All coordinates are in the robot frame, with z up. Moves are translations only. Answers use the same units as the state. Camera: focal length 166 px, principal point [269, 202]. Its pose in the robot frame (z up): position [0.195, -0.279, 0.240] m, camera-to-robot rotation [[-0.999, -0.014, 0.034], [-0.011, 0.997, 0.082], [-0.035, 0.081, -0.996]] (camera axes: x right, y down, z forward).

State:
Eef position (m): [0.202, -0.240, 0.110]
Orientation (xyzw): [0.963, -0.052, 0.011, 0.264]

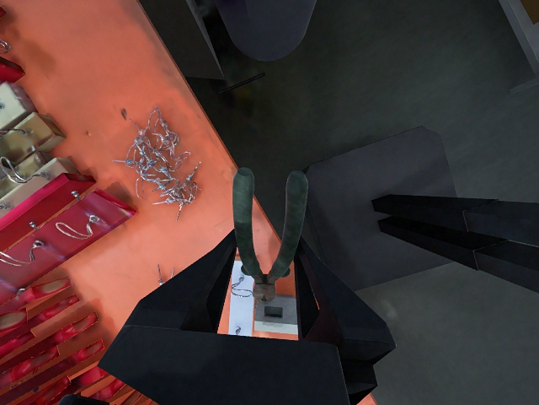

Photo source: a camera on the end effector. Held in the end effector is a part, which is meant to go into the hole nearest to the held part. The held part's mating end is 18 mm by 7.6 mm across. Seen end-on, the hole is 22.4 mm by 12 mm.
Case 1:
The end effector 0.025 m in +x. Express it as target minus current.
[0.025, 0.000, 0.000]
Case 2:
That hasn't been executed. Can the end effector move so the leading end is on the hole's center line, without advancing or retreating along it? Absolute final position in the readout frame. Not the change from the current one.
[0.190, -0.238, 0.112]
